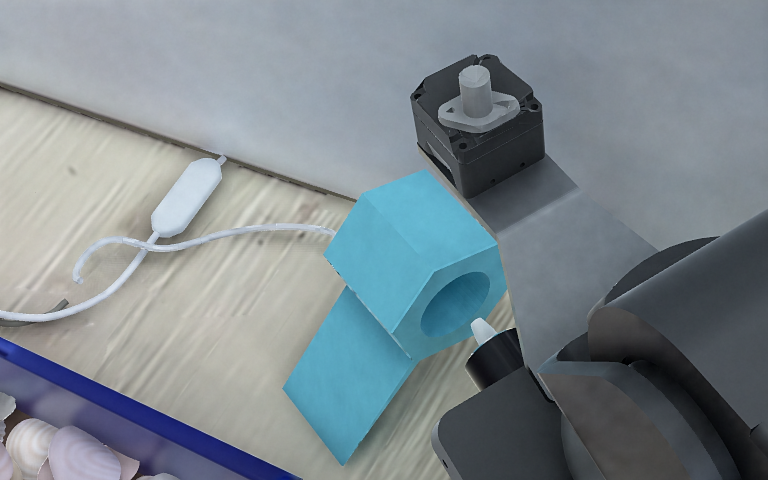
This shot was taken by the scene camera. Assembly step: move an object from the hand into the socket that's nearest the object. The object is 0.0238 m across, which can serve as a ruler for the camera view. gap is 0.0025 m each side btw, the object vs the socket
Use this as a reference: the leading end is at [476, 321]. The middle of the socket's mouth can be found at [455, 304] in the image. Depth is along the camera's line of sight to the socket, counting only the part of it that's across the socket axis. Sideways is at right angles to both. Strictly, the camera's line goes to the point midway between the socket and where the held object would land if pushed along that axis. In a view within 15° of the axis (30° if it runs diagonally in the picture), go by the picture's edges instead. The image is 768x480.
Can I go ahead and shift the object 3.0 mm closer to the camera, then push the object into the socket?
Not yet. Tilt the object's tail end 7 deg right and 6 deg closer to the camera, pivoting on its leading end. Then make that move, and guide it straight in.

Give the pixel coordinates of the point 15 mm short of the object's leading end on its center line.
[500, 357]

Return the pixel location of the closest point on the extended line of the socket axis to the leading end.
[470, 321]

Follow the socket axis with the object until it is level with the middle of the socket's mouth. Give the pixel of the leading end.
[461, 305]

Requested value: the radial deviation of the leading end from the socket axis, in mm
3.2 mm
